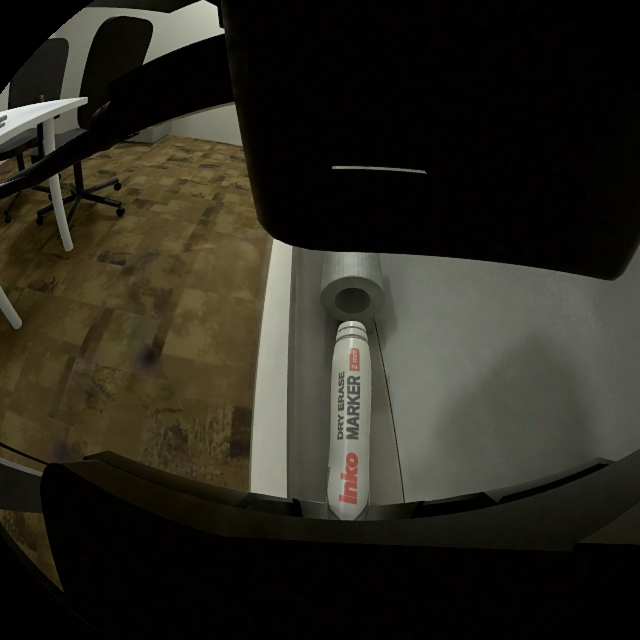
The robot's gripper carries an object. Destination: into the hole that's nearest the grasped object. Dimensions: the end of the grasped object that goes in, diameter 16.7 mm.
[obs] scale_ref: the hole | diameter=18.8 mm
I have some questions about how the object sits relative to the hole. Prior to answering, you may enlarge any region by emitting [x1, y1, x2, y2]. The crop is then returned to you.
[230, 230, 490, 490]
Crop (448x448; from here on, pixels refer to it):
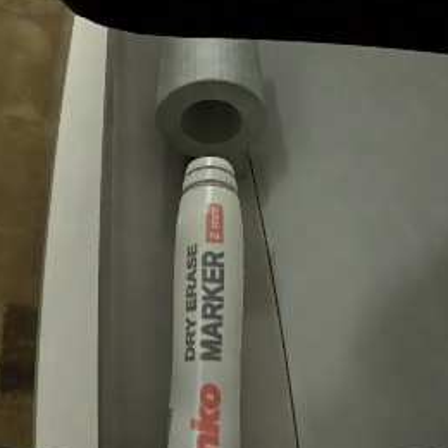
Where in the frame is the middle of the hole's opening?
[211, 122]
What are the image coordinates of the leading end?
[209, 170]
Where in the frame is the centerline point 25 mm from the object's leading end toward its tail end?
[209, 252]
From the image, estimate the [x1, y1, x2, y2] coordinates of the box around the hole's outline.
[180, 99, 242, 143]
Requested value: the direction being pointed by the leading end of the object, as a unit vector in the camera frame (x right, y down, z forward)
[0.07, -0.77, 0.63]
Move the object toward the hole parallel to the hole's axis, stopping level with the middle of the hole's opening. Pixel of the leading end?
[209, 121]
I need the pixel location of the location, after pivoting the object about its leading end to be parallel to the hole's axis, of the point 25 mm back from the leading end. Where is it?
[209, 250]
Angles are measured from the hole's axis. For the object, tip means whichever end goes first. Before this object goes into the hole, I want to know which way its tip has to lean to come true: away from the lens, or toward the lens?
Away from the lens
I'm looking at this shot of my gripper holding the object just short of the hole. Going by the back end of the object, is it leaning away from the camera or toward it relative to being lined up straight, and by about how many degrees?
Away from the camera, 2°
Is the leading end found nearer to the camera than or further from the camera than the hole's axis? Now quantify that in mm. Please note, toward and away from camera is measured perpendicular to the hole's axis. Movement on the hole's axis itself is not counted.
Nearer, 0.7 mm
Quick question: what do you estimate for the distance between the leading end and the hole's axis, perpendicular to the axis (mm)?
0.9 mm
